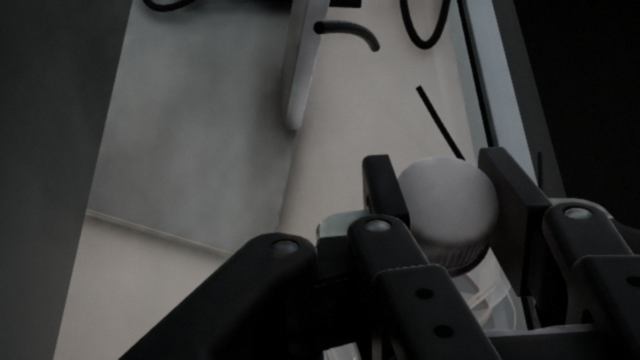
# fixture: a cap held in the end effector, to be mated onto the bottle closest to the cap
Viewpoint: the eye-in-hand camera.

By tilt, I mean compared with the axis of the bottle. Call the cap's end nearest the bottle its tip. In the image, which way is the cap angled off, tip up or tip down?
Tip down
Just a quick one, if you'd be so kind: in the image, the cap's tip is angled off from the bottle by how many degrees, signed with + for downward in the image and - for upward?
+3.4°
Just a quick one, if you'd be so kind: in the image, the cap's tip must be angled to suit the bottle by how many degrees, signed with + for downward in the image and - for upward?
-3.4°
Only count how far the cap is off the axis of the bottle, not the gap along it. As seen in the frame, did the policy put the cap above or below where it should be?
Above
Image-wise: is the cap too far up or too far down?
Too far up
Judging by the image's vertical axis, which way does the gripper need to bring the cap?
Down
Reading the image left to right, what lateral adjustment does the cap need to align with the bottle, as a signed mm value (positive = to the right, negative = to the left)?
+8.3 mm
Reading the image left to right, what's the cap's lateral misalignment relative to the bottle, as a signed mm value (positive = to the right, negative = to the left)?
-8.3 mm
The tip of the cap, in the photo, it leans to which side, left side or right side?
right
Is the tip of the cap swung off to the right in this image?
Yes.
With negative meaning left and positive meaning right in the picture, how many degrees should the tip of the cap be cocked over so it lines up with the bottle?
-6.9°
